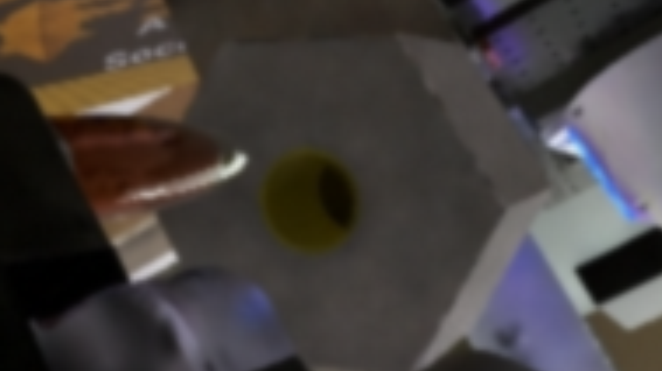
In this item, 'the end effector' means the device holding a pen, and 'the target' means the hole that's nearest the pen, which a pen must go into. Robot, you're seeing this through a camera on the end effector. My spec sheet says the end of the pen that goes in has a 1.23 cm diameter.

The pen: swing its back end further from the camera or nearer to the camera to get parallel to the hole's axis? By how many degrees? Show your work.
If it were straight, the pen would be seen about 25° from end-on
It's seen about 25° from end-on
Its back end leans 25 - 25 = 0°
Answer: 0°
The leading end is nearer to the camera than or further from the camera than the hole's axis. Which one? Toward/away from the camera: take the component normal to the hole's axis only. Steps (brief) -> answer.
Leading end at (236, 157), hole at (308, 201)
Gap along the axis ≈ 14.6 mm
Pushed straight in, it lands at (273, 153)
Its miss has a component of 26.0 px further from the camera
Scale that way ≈ 5.66 px/mm
Offset = 26.0 / 5.66 = 4.6 mm
Answer: further
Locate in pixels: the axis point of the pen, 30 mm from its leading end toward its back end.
(137, 164)
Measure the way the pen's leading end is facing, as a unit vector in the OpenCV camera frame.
[0.52, 0.09, 0.85]
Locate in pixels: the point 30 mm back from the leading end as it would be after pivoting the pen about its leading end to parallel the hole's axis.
(139, 168)
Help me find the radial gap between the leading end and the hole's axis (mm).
9.8 mm
